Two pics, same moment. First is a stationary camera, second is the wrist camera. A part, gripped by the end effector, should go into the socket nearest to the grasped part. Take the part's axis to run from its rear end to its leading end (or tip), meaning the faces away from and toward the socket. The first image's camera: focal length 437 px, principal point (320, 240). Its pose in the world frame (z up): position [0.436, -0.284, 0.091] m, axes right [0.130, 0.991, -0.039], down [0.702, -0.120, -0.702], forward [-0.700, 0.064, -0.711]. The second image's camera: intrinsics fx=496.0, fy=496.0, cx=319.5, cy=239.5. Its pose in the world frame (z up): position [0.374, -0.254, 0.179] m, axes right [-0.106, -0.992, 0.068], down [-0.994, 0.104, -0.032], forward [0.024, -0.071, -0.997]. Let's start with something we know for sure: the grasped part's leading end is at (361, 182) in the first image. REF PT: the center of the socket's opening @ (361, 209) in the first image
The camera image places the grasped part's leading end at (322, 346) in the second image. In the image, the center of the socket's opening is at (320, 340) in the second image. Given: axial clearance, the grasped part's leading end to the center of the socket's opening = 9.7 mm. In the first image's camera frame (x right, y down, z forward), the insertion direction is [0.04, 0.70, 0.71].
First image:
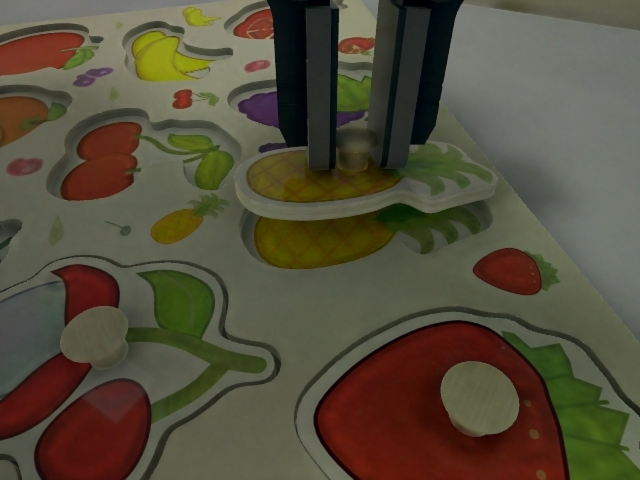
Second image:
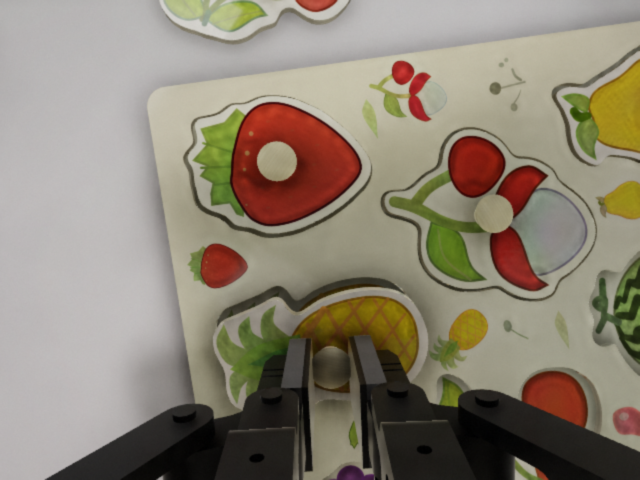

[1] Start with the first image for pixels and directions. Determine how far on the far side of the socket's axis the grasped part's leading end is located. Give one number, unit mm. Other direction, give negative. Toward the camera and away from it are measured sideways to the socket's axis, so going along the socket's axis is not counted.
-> 0

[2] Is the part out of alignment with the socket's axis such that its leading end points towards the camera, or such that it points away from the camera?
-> Towards

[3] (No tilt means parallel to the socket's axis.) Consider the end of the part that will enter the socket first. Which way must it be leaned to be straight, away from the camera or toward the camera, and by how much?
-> Away from the camera, 12°
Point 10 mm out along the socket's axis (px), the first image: (362, 181)
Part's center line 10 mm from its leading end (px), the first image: (364, 147)
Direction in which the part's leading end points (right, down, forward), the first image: [-0.01, 0.83, 0.56]
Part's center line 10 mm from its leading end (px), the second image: (323, 358)
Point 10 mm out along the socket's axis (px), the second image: (322, 345)
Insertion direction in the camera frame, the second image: [-0.07, 0.03, 1.00]
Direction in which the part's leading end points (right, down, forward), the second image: [-0.01, -0.17, 0.99]
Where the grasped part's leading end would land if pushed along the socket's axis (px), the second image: (320, 341)
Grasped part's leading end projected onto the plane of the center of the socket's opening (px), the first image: (360, 209)
